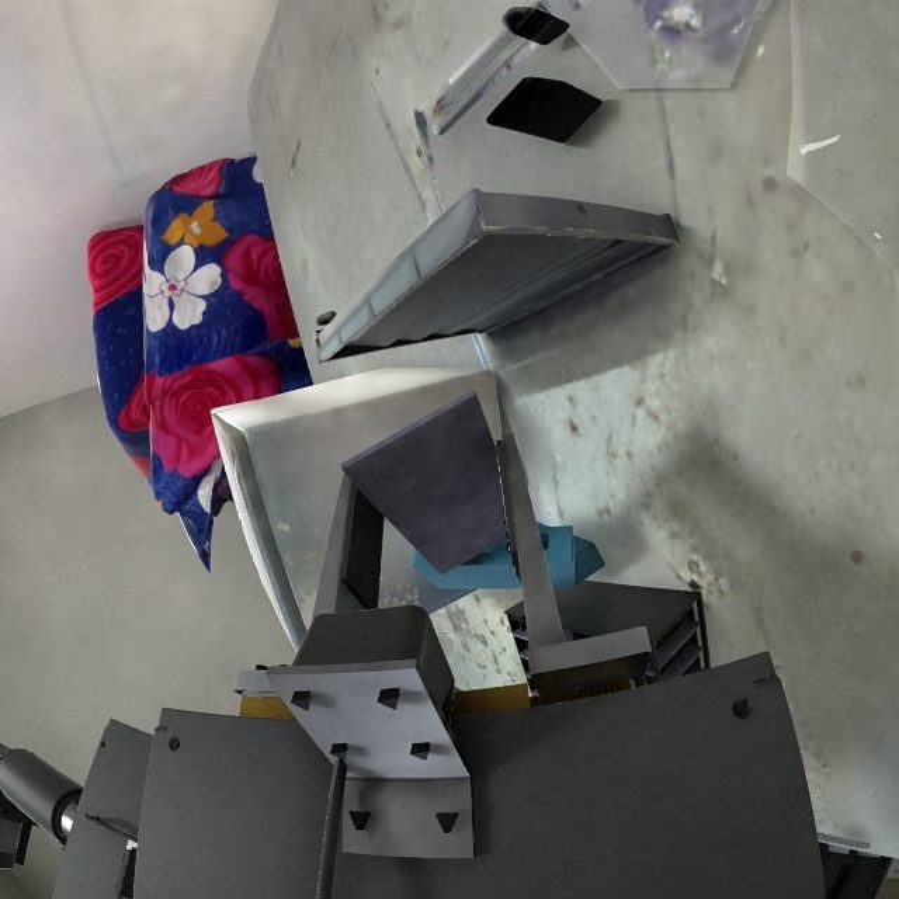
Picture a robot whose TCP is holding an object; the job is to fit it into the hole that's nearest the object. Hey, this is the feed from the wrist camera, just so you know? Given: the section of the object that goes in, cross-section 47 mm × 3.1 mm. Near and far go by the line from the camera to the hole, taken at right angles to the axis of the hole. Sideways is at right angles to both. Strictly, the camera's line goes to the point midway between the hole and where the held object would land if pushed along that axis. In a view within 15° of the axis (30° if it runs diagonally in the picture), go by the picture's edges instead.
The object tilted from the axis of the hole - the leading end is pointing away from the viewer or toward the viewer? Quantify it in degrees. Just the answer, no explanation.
1 degree toward

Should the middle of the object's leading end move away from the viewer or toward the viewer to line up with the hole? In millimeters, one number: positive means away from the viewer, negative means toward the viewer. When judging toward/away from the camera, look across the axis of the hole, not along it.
0.2

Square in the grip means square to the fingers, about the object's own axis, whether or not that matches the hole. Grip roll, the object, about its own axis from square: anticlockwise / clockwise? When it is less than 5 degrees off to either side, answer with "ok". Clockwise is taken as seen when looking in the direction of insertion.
Anticlockwise

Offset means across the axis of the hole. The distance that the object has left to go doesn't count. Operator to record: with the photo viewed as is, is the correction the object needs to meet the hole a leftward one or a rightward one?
Rightward

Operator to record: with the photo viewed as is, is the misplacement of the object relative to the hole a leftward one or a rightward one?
Leftward

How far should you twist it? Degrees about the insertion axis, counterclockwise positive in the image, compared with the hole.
-30

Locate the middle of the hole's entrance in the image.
x=496, y=543

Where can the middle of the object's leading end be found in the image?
x=481, y=551

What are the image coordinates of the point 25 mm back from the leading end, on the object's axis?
x=469, y=532

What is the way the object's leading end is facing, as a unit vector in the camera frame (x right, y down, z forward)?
[0.26, 0.52, 0.81]

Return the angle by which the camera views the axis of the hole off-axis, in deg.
22

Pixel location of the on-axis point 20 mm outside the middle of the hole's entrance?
x=488, y=529

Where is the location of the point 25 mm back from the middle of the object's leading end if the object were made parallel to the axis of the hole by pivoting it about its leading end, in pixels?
x=470, y=533

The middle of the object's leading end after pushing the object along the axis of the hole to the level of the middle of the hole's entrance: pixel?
x=482, y=552
